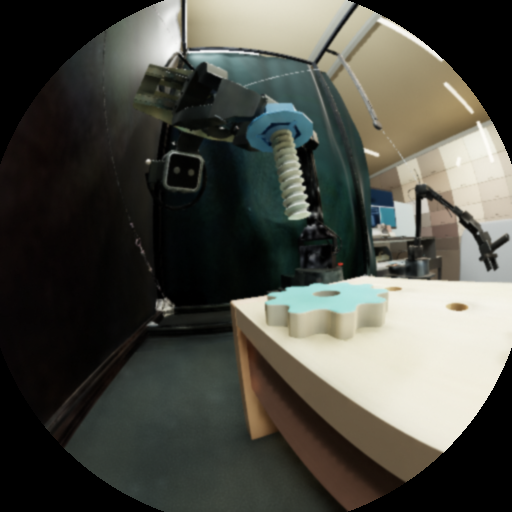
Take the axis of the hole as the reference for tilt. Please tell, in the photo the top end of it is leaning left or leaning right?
left

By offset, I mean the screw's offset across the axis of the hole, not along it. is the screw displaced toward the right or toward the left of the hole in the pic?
toward the left

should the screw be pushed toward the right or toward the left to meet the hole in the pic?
toward the right

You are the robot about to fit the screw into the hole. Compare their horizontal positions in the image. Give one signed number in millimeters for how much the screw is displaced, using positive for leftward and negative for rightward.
+9.1 mm
